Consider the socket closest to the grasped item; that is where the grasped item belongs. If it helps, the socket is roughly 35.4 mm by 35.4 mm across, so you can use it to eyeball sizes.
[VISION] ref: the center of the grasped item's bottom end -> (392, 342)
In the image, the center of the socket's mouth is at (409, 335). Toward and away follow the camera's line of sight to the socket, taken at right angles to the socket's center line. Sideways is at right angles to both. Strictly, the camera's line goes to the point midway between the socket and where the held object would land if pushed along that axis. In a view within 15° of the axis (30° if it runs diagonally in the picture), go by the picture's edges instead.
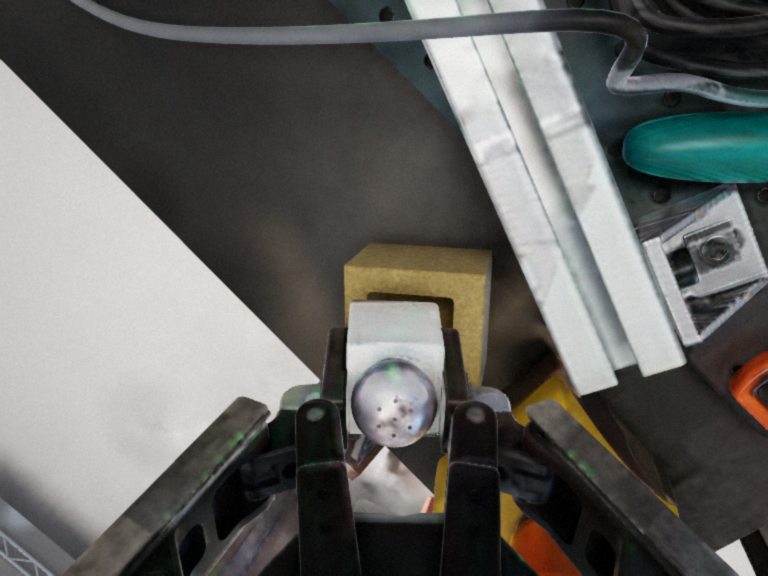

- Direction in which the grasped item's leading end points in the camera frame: [0.01, -0.16, 0.99]
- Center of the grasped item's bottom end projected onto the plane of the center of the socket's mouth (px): (396, 336)
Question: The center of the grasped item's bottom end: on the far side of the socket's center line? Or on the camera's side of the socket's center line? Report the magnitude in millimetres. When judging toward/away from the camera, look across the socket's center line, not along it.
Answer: Far side, 2.9 mm
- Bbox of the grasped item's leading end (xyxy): [347, 298, 438, 386]
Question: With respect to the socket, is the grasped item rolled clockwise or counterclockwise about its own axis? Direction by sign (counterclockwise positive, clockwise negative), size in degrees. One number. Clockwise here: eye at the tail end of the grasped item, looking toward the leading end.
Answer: -1
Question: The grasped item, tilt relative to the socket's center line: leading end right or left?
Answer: Left
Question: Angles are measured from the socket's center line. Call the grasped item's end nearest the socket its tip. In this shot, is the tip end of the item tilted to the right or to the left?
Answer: It's tilted to the left.
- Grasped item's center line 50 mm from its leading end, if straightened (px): (357, 402)
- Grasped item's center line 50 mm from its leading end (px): (393, 383)
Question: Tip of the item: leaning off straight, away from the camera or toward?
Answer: Away
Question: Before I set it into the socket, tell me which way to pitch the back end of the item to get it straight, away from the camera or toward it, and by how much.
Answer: Away from the camera by 13°
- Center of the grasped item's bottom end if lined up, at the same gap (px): (405, 342)
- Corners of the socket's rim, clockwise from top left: (366, 291), (454, 298), (451, 380), (367, 371)
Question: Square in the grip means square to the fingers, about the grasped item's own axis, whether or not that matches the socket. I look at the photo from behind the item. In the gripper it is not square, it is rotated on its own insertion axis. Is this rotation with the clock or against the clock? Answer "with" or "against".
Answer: with
